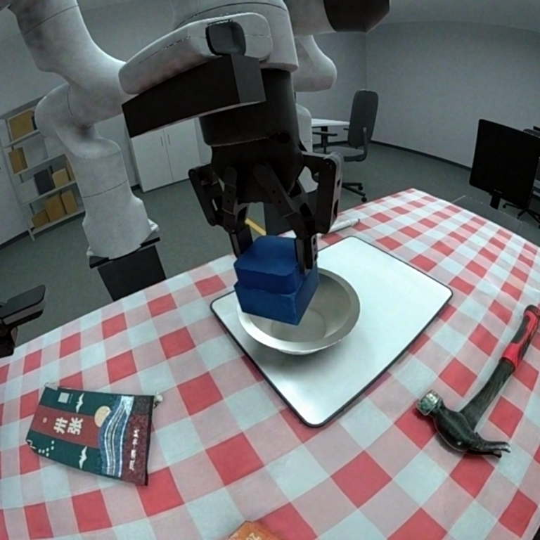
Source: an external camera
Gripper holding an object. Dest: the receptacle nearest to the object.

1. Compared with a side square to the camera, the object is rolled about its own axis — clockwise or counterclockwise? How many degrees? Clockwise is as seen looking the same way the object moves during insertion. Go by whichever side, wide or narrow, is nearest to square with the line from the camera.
Clockwise, 32 degrees
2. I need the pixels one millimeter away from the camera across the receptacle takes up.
0.6
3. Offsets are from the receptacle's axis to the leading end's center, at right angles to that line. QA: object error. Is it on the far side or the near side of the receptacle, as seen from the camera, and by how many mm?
Near side, 5.3 mm
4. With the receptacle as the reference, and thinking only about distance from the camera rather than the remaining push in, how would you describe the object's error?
Closer to the camera than the target
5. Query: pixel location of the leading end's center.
(281,298)
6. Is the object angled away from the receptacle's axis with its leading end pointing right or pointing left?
Right
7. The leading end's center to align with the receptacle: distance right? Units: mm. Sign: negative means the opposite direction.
18.5
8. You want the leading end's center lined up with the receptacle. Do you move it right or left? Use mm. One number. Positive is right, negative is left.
18.5
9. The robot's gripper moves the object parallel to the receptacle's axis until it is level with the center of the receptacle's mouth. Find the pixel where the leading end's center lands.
(281,304)
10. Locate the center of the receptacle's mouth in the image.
(298,301)
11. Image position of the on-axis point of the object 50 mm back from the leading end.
(274,260)
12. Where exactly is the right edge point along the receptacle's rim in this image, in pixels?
(350,299)
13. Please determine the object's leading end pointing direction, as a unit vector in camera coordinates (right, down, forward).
[0.17, 0.80, 0.58]
